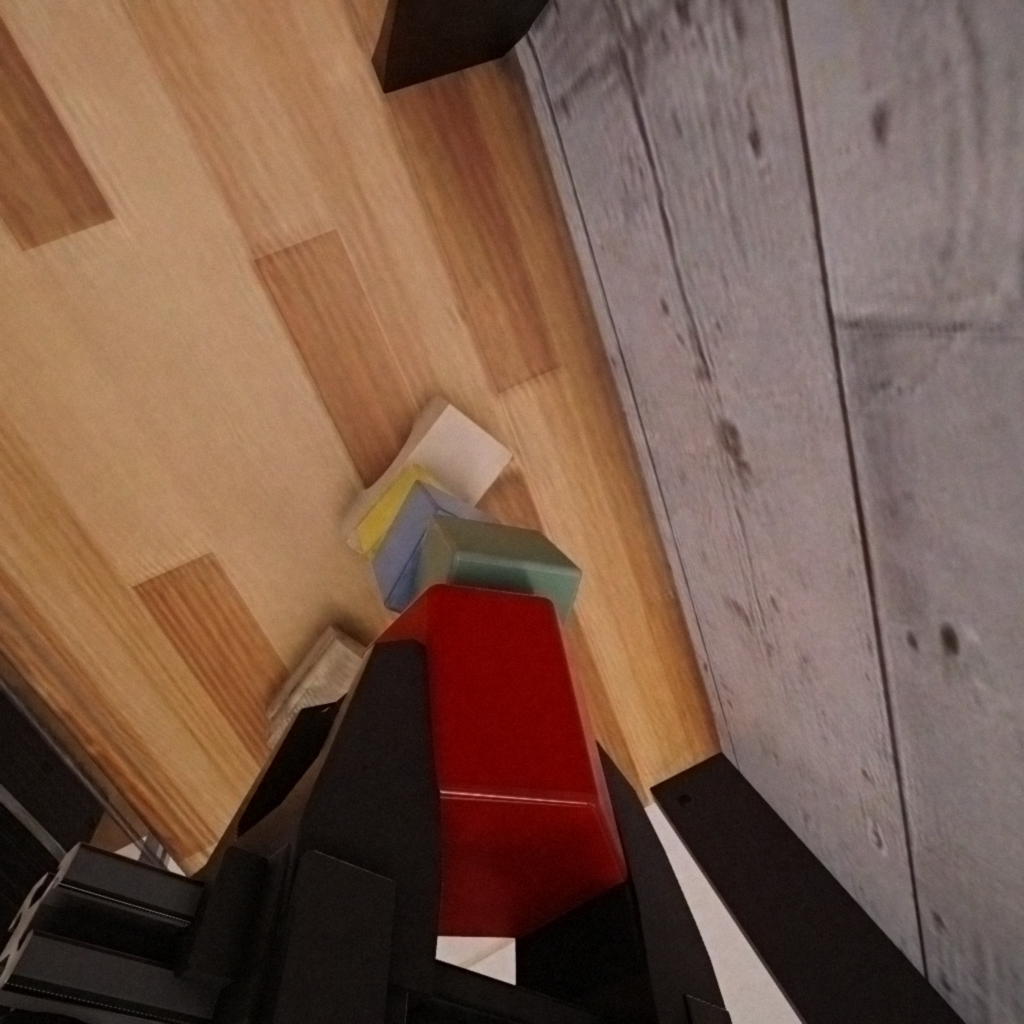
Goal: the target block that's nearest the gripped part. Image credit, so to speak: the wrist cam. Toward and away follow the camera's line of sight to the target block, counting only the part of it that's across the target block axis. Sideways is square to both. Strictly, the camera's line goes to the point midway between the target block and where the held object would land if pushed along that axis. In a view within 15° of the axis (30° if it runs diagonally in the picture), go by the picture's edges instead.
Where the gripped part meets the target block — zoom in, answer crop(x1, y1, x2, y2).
crop(250, 430, 750, 930)
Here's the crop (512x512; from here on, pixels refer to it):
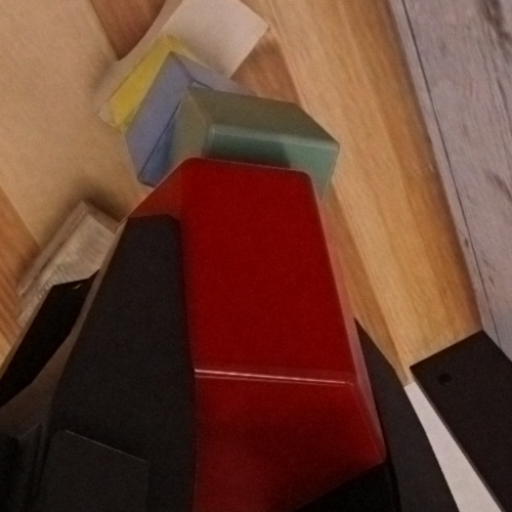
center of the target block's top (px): (261, 199)
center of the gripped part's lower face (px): (229, 237)
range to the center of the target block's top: 13.0 cm
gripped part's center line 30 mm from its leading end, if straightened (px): (273, 345)
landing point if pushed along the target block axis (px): (219, 211)
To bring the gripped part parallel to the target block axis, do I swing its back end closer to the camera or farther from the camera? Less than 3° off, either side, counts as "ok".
closer
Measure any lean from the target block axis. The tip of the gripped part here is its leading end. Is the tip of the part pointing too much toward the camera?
Yes
